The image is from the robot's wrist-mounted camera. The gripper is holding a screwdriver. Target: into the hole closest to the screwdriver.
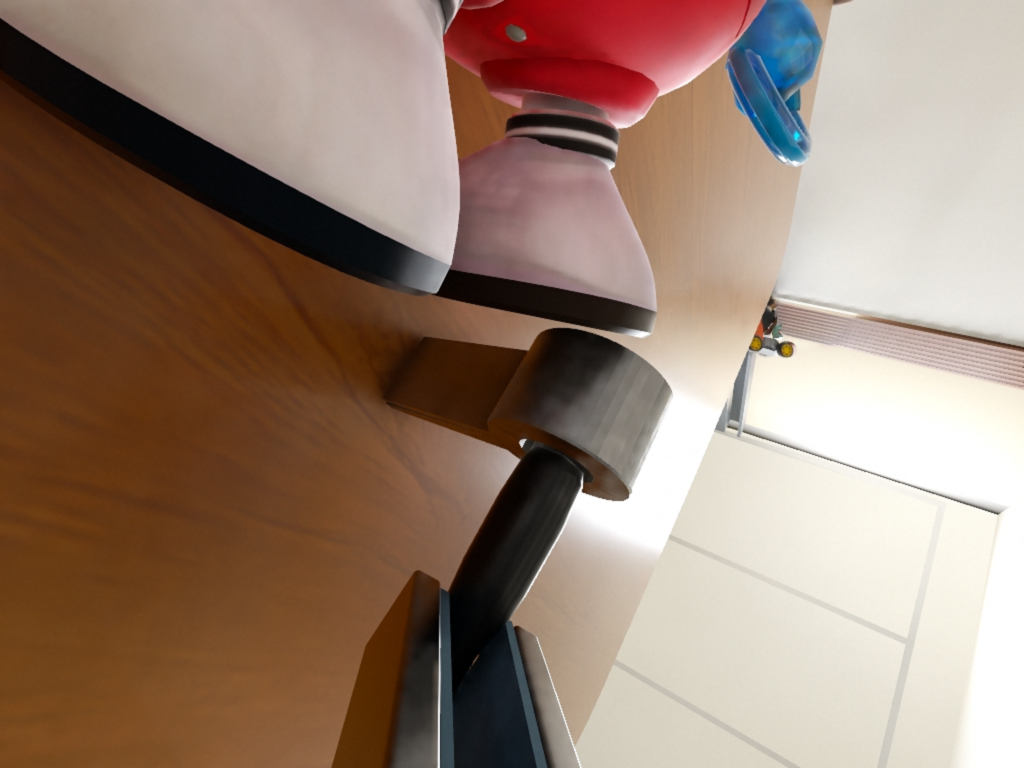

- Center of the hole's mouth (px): (555, 461)
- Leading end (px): (562, 454)
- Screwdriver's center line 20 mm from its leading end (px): (516, 537)
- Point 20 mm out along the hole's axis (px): (516, 536)
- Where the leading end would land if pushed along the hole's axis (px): (565, 448)

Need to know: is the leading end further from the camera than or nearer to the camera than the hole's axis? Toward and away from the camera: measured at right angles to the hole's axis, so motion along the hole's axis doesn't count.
Nearer

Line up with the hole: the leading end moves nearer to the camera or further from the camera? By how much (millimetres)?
Further, 13.7 mm

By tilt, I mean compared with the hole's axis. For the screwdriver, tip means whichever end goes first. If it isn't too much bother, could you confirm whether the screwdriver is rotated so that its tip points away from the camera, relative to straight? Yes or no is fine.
No

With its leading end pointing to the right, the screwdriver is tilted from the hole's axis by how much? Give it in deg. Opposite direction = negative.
+2

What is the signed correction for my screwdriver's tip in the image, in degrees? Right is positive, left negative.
-2°
